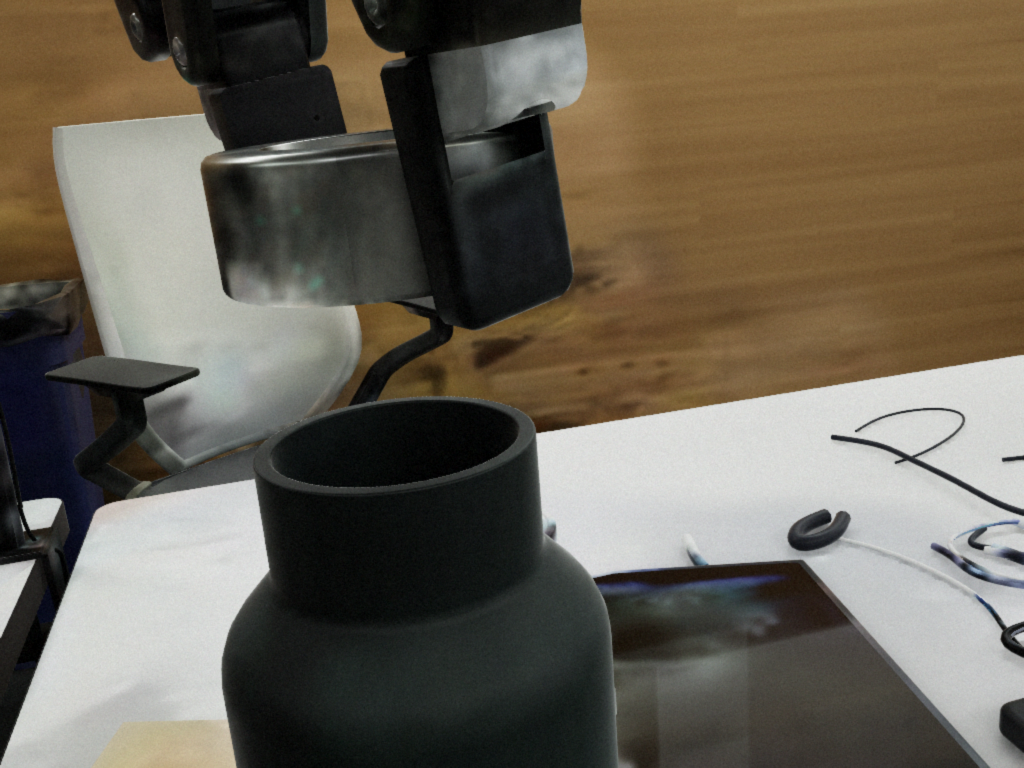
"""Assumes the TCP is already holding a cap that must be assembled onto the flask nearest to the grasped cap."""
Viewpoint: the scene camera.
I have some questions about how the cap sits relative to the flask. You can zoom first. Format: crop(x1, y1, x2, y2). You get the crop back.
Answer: crop(80, 110, 650, 680)
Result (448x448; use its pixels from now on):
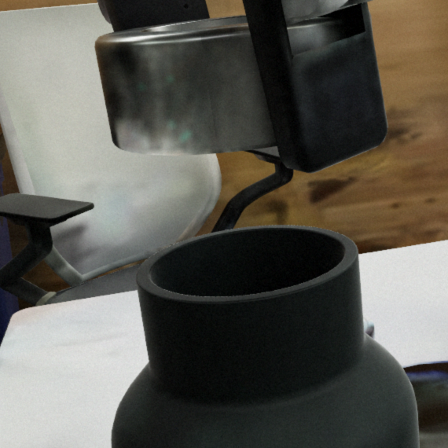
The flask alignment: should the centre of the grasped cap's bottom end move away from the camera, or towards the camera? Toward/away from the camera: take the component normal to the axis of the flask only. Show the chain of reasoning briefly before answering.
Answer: Bottom at (248, 124), flask at (248, 257)
Gap along the axis ≈ 28.7 mm
Pushed straight on, it lands at (262, 250)
Its miss has a component of 5.8 px away from the camera
Scale that way ≈ 1.45 px/mm
Offset = 5.8 / 1.45 = 4.0 mm
So: towards
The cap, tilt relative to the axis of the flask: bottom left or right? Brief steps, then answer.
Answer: Bottom at (248, 124)
20 mm back along its center line: (235, 29)
If it were straight, that would be at (237, 29)
The difference has a component of 2.6 px left
At about 4.84 px/mm, that's 2.6 / 4.84 = 0.5 mm
Its top leans asin(0.5 / 20) = 1° that way, so its bottom points right
So: right
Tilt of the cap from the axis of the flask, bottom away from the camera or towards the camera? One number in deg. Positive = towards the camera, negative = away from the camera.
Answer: 0
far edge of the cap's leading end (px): (244, 105)
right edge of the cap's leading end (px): (377, 108)
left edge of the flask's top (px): (134, 271)
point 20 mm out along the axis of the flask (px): (237, 169)
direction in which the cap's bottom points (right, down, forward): [0.10, 0.95, 0.29]
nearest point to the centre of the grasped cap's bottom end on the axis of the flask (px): (232, 129)
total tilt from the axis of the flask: 2°
